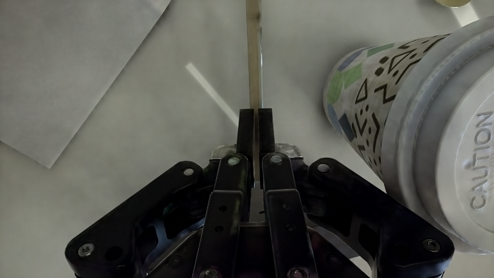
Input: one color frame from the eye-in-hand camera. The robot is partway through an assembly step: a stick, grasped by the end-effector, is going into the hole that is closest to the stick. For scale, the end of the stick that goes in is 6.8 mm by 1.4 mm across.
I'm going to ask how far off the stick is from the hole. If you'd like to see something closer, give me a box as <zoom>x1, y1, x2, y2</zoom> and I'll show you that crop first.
<zoom>180, 110, 310, 240</zoom>
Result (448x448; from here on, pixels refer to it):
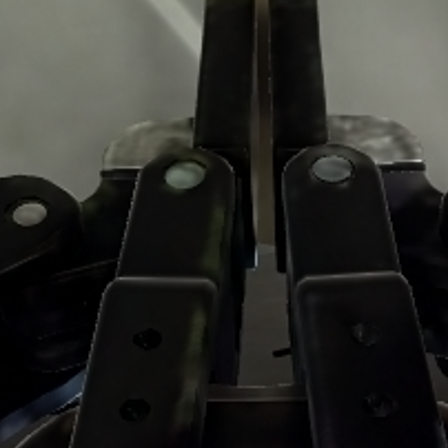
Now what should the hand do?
Swing the stick's tail end 8.4 deg to the left and 6.0 deg further from the camera, pivoting on its leading end. Roll it 32.4 deg anticlockwise, as seen from its tail end. Move the stick 1 mm to the right and 2 mm nearer to the camera. Then push it straight in.
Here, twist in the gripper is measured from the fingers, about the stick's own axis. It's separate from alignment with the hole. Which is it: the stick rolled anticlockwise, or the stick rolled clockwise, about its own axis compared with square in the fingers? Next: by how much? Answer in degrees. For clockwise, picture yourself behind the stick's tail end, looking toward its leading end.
20.3 deg clockwise
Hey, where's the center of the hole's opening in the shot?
[295, 349]
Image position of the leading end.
[270, 243]
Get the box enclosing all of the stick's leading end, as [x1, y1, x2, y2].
[249, 238, 292, 249]
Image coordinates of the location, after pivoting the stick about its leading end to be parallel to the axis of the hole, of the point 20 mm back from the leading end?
[247, 125]
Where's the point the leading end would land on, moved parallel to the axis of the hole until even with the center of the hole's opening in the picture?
[290, 344]
